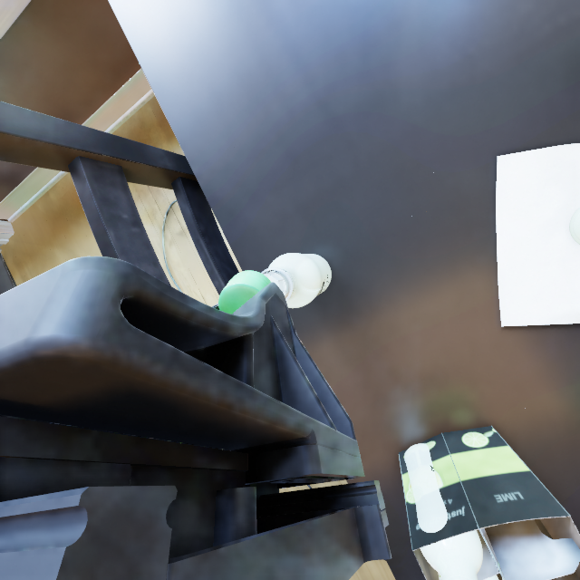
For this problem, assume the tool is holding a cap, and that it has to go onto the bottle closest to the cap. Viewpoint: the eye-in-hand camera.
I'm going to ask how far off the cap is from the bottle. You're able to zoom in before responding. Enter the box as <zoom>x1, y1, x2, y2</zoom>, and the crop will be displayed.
<zoom>210, 240, 310, 340</zoom>
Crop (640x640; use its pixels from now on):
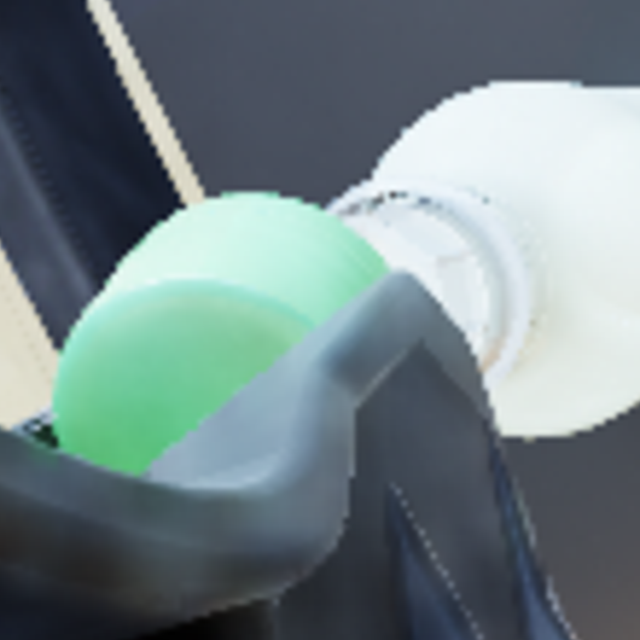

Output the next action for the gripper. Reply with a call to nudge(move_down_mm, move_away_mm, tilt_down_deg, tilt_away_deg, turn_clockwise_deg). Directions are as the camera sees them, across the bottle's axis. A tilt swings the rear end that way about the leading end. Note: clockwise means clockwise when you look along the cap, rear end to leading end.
nudge(0.4, 2.2, -18, 2, 0)
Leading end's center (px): (266, 340)
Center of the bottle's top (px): (351, 317)
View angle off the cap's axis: 29 degrees
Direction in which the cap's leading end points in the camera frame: [0.13, -0.40, 0.91]
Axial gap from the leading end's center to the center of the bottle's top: 25.2 mm
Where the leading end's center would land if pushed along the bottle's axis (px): (370, 307)
